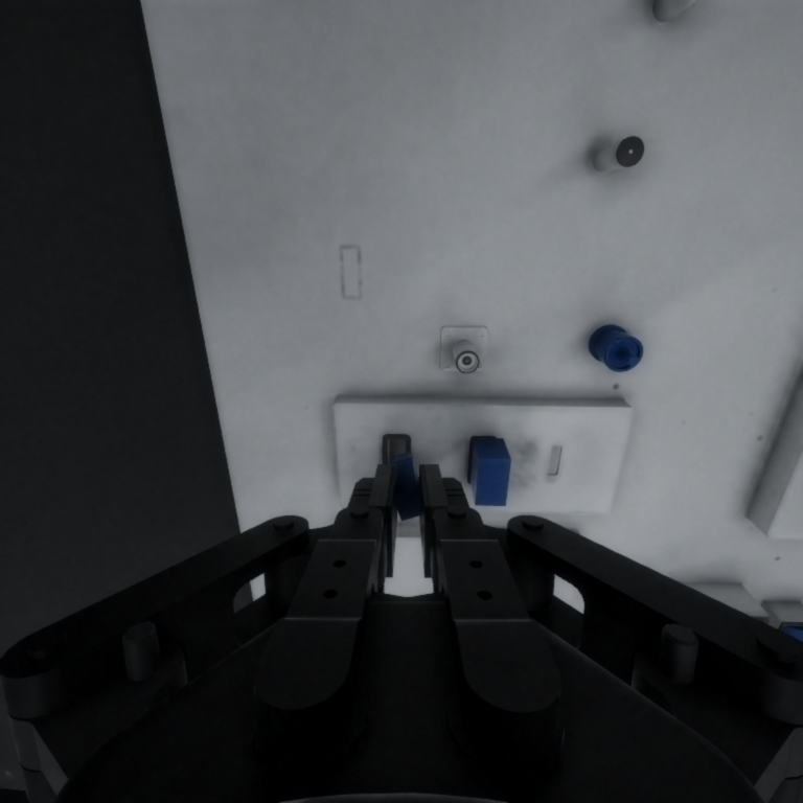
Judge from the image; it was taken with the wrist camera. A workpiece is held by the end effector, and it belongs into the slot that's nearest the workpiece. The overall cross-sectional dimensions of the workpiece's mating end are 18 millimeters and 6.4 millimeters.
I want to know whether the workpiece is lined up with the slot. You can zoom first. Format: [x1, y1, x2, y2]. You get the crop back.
[330, 420, 460, 550]
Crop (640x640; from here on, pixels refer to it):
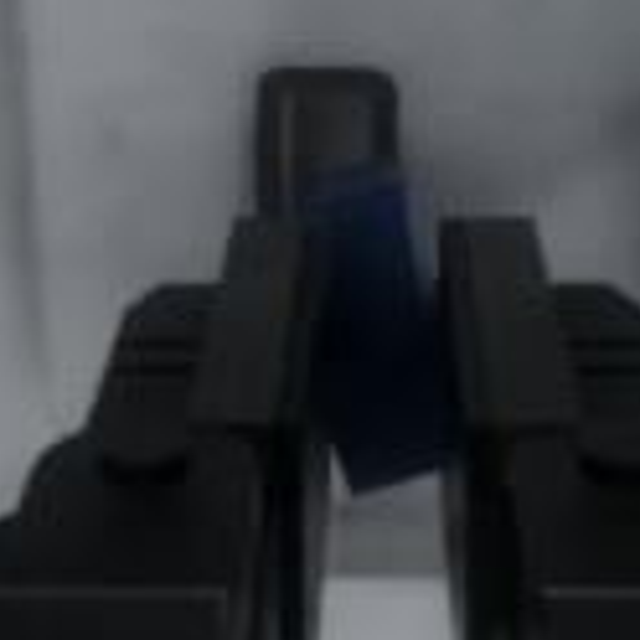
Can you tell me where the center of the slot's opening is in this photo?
[326, 193]
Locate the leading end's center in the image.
[385, 265]
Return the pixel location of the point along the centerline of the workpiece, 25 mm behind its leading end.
[386, 407]
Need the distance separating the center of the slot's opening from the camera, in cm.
18.1 cm
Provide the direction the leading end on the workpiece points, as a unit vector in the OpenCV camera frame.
[0.01, -0.23, 0.97]
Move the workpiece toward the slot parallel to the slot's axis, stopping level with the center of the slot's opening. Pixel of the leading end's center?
[387, 216]
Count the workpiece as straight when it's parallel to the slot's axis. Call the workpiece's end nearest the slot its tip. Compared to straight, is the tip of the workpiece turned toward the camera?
No
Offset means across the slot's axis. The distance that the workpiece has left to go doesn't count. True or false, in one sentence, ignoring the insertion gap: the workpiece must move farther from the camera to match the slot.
False, it must not move farther from the camera.
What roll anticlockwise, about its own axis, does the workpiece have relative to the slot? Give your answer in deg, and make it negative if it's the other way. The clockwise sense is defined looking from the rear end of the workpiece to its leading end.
+19
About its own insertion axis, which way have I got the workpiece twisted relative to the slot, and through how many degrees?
Counterclockwise, through 19 degrees.
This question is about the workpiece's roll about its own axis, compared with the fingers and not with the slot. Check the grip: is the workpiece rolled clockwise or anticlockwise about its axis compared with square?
Anticlockwise
